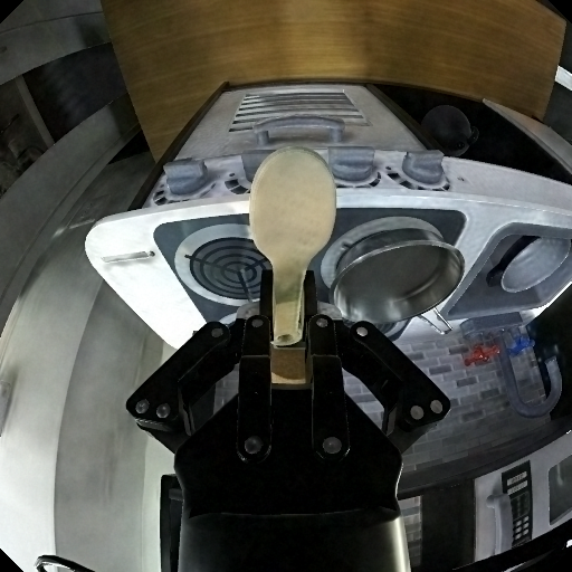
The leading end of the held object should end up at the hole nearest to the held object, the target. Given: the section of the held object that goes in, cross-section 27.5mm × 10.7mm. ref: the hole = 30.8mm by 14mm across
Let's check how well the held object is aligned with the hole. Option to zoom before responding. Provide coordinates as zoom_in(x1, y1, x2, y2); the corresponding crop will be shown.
zoom_in(220, 270, 340, 390)
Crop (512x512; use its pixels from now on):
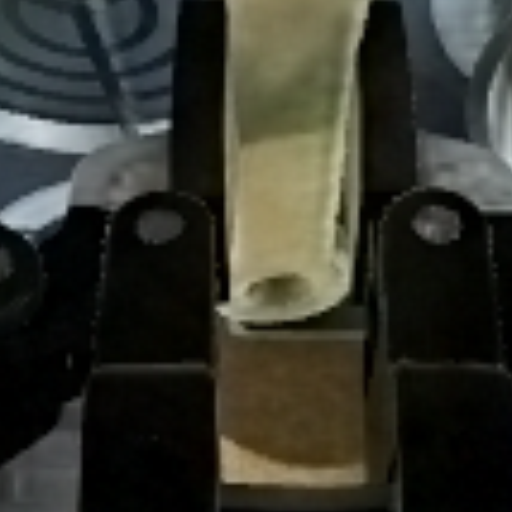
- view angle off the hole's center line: 24°
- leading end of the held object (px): (275, 301)
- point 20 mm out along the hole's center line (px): (326, 255)

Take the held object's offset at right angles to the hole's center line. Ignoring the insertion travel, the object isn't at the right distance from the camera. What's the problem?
It's too close to the camera.

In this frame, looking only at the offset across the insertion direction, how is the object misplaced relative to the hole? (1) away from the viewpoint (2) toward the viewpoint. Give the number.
2
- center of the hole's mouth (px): (319, 299)
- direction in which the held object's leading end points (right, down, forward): [-0.04, 0.62, 0.78]
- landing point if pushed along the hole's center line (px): (275, 303)

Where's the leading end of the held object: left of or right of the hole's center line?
left

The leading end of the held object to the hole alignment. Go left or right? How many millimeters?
right, 9 mm

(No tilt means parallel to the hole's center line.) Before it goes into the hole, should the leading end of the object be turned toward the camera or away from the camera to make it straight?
away

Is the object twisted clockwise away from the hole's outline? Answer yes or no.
No

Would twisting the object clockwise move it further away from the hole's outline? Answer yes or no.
No
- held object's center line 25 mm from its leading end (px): (279, 237)
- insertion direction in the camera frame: [-0.03, 0.57, 0.82]

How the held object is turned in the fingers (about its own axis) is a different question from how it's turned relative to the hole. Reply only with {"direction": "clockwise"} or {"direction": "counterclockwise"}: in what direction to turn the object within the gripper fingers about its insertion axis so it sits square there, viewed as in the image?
{"direction": "clockwise"}

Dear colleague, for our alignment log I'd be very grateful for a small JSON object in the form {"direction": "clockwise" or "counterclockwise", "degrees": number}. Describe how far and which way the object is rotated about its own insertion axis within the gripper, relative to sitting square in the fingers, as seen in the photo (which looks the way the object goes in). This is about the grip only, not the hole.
{"direction": "counterclockwise", "degrees": 7}
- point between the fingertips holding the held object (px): (287, 52)
